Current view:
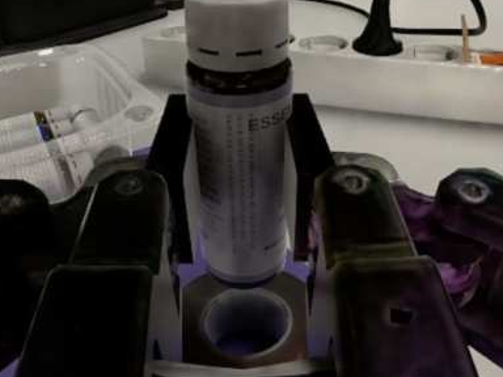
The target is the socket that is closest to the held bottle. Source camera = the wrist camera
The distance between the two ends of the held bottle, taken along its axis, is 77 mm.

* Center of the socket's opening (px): x=246, y=320
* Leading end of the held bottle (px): x=244, y=261
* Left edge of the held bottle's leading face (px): x=203, y=262
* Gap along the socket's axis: 26.6 mm
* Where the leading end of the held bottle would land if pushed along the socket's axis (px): x=246, y=315
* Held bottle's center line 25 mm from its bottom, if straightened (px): x=240, y=193
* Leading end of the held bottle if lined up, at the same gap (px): x=243, y=266
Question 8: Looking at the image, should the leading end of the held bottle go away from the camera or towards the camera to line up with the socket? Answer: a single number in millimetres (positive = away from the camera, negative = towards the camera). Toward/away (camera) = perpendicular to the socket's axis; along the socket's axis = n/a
-2.3
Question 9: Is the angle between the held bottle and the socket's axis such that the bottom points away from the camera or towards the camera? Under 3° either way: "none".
none
